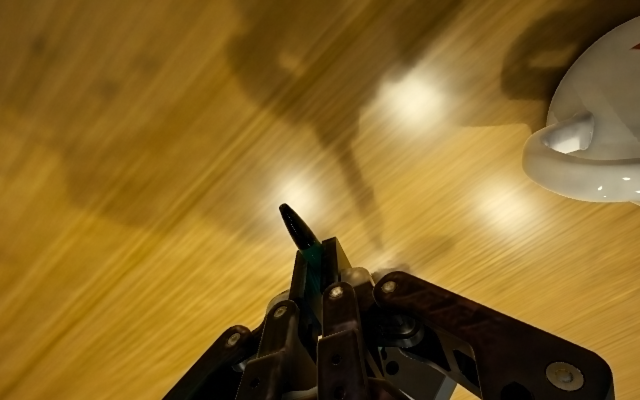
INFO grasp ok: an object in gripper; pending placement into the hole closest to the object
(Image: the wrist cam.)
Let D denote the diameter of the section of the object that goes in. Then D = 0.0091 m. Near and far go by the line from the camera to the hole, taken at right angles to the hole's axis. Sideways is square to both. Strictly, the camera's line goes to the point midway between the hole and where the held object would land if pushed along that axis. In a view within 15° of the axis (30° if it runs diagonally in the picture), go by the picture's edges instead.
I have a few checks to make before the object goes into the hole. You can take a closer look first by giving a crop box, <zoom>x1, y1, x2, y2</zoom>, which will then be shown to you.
<zoom>340, 300, 440, 400</zoom>
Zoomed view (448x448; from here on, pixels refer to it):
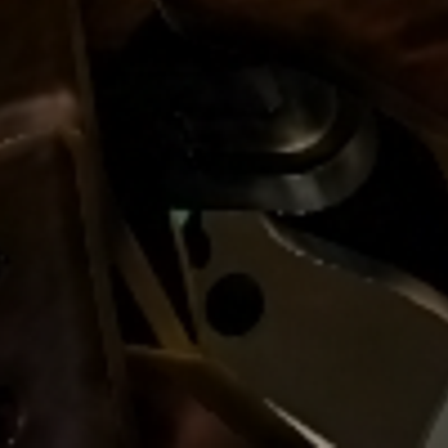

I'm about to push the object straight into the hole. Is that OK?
Not yet. Tilt the object's tail end 4 deg left and 12 deg away from the camera, pivoting on its leading end. Then push it straight in.
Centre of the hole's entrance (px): (233, 304)
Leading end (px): (192, 254)
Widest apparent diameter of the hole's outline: 67 px
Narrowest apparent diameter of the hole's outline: 57 px
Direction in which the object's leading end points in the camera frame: [0.40, 0.72, 0.57]
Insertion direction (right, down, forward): [0.55, 0.73, 0.41]
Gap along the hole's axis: 14.3 mm
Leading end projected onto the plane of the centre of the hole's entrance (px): (236, 303)
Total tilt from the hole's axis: 12 deg
